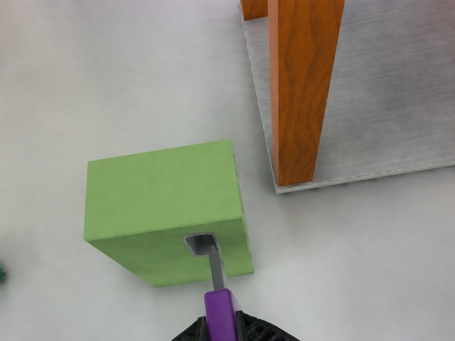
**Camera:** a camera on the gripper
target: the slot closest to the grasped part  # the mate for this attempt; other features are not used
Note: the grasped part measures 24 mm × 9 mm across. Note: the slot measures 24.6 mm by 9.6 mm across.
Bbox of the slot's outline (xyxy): [183, 233, 220, 256]
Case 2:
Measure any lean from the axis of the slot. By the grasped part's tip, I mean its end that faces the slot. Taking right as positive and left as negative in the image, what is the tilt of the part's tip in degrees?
-2.8°
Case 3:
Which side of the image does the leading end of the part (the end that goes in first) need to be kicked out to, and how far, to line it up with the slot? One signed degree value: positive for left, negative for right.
-2.8°
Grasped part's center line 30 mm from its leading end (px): (228, 335)
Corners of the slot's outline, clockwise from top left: (183, 237), (211, 233), (220, 252), (196, 256)
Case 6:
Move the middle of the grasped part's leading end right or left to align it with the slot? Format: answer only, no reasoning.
Left
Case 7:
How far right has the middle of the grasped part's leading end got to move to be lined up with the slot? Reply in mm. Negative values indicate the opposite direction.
-4
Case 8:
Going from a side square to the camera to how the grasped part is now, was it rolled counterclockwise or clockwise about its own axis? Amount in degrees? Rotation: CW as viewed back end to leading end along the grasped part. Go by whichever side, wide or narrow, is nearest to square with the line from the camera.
Counterclockwise, 8.5 deg
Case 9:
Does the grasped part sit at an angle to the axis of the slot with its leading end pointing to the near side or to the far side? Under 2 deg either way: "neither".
Far side
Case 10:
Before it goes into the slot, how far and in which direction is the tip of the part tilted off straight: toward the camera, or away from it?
5.3° away from the camera
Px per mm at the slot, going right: 2.7
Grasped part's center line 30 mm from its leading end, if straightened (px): (224, 337)
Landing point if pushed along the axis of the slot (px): (214, 242)
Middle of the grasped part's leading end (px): (214, 248)
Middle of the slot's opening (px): (203, 245)
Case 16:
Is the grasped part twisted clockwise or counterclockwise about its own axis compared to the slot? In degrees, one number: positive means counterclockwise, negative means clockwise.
3.4
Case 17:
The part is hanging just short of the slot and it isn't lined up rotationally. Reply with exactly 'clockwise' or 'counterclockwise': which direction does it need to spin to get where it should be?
clockwise
